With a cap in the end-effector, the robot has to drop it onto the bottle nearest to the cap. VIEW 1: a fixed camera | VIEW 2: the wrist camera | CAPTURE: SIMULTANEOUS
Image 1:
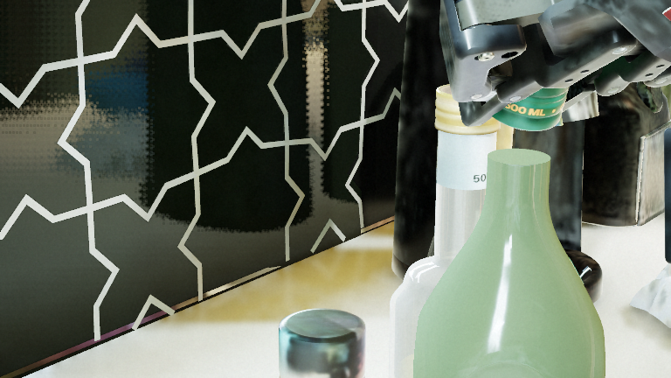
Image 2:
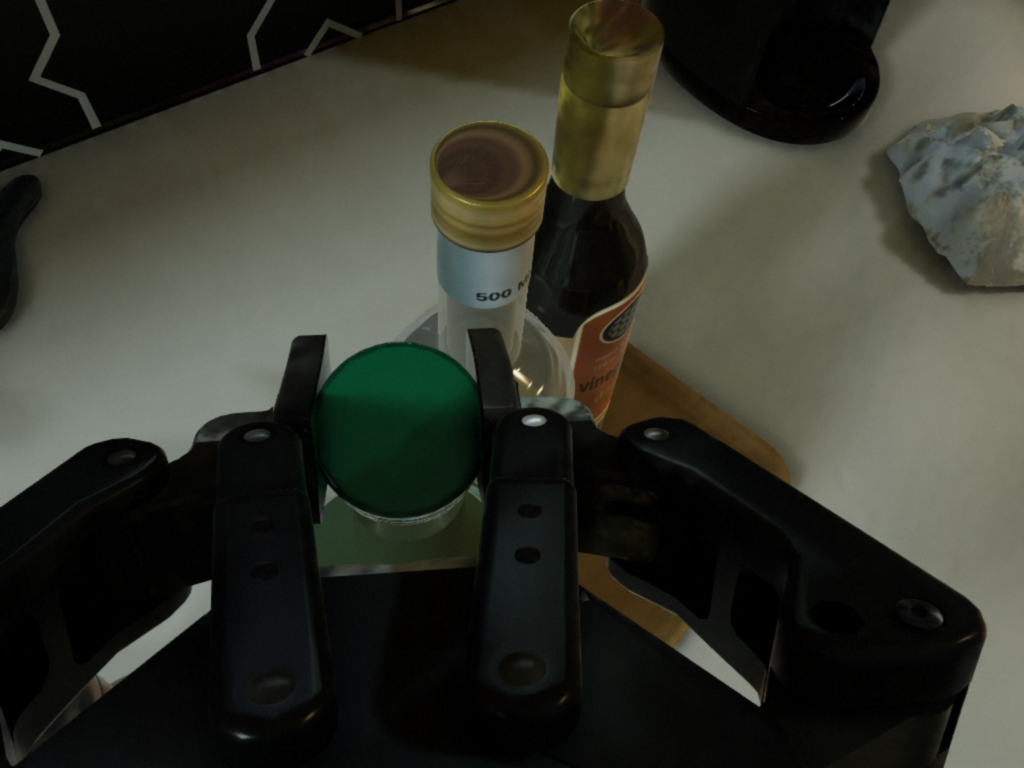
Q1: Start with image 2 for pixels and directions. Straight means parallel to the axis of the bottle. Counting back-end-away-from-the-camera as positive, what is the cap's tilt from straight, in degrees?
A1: -20 degrees

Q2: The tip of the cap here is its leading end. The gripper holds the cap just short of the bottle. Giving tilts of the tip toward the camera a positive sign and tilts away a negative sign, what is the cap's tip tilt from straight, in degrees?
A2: -20°
